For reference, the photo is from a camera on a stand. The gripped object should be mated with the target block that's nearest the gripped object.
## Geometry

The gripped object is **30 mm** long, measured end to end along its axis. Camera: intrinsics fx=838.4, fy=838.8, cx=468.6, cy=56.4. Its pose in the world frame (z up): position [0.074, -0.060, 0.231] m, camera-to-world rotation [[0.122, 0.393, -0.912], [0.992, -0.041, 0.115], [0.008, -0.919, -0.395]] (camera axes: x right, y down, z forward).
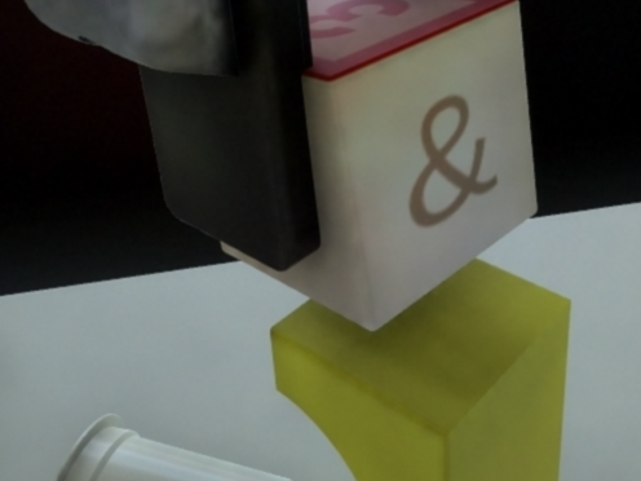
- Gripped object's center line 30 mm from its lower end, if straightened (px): x=372, y=21
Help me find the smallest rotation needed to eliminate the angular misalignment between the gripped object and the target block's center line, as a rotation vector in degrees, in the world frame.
[-6, 4, 0]
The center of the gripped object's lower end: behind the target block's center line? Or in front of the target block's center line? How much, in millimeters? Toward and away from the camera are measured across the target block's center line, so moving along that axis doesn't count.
Behind, 6 mm
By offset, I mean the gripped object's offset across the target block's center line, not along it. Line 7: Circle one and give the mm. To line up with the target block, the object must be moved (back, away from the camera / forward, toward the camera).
Forward, toward the camera, 6 mm
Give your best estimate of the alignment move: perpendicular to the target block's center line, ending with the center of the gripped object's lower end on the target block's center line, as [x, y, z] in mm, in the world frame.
[5.7, 5.2, 0.0]
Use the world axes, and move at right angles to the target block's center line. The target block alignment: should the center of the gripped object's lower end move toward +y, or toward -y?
+y
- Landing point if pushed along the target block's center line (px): x=383, y=288
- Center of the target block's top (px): x=424, y=313
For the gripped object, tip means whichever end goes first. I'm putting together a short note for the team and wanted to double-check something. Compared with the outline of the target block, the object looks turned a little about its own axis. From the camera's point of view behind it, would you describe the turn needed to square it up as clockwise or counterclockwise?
Counterclockwise
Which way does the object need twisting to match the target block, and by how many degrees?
Counterclockwise, 6°
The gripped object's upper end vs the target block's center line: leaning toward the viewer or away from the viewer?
Away
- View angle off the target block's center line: 50°
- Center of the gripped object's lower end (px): x=381, y=232
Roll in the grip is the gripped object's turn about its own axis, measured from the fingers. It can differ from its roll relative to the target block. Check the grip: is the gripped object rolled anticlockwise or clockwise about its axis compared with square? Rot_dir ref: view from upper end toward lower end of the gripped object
Clockwise
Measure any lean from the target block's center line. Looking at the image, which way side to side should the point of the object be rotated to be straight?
Left
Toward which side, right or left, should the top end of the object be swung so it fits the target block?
right
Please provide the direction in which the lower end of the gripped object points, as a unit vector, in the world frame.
[0.08, 0.10, -0.99]
